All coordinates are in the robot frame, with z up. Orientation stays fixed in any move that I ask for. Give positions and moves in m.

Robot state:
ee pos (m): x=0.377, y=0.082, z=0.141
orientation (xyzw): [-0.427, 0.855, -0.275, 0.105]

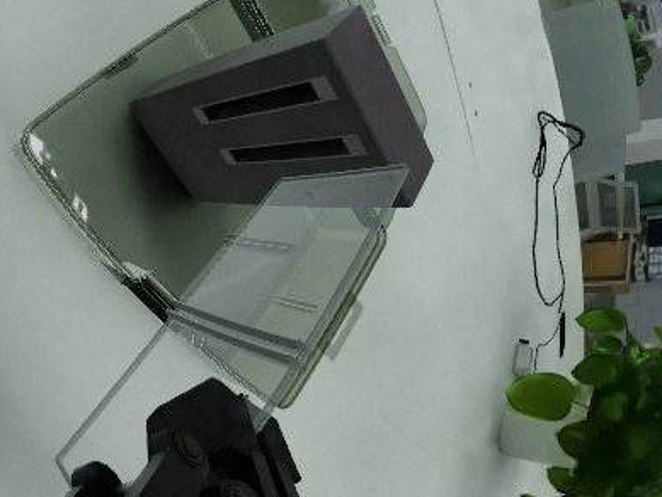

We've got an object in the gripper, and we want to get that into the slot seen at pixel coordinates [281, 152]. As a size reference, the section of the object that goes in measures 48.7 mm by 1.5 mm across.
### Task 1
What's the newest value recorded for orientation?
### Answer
[-0.427, 0.855, -0.275, 0.105]
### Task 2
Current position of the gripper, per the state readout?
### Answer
x=0.377, y=0.082, z=0.141
